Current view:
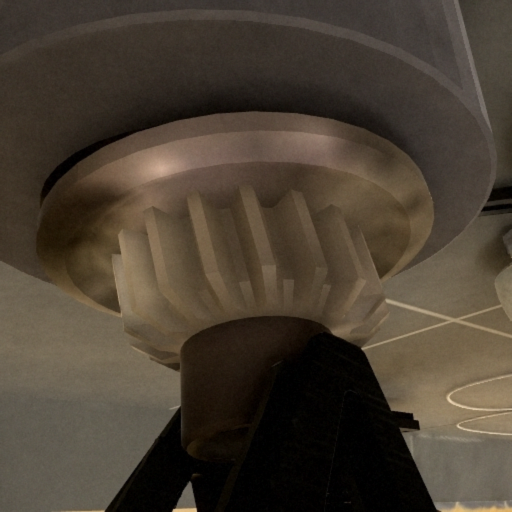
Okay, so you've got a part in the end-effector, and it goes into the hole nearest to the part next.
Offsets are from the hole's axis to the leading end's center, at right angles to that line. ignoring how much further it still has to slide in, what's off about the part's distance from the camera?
it's too close
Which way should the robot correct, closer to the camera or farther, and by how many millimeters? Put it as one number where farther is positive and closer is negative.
+15 mm
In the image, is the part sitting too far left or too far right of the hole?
Right
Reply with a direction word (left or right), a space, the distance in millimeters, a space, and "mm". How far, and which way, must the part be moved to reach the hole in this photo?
left 4 mm
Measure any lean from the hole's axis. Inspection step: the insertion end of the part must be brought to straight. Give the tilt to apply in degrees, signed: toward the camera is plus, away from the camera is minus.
4°
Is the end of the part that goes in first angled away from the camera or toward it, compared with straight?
away
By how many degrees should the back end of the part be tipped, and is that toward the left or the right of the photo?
4°, toward the left.
